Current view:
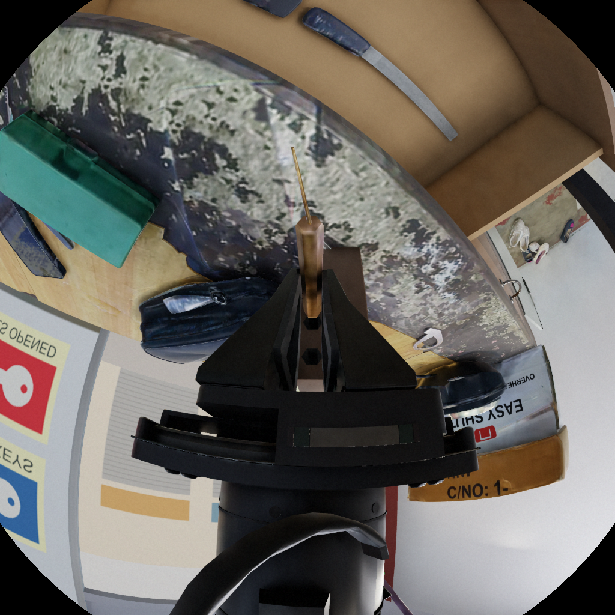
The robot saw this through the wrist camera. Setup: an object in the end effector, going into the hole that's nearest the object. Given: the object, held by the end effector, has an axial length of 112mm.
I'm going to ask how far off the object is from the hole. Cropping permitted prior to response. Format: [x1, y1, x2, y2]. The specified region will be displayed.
[270, 250, 370, 350]
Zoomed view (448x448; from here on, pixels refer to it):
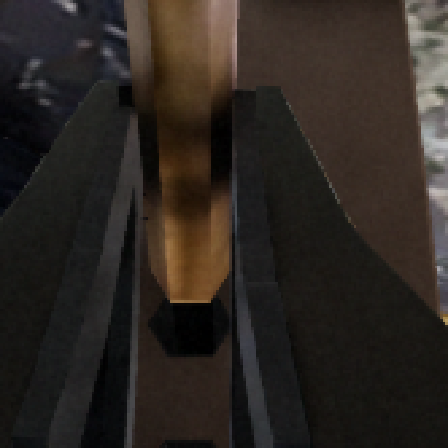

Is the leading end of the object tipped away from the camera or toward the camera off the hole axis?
Away

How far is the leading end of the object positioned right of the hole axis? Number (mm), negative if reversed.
0.5

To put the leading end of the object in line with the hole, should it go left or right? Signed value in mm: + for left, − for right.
0.5

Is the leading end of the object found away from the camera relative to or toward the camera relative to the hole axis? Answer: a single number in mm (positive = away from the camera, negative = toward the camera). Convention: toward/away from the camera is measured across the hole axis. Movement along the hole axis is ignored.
2.4

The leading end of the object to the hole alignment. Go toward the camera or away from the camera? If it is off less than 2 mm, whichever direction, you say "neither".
Toward
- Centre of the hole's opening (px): (191, 323)
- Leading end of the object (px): (190, 275)
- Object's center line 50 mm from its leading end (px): (180, 69)
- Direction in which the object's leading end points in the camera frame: [0.04, 0.45, 0.89]
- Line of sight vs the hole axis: 28°
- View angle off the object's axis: 26°
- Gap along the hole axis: 9.9 mm
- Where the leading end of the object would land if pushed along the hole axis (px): (193, 309)
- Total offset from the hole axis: 2.5 mm
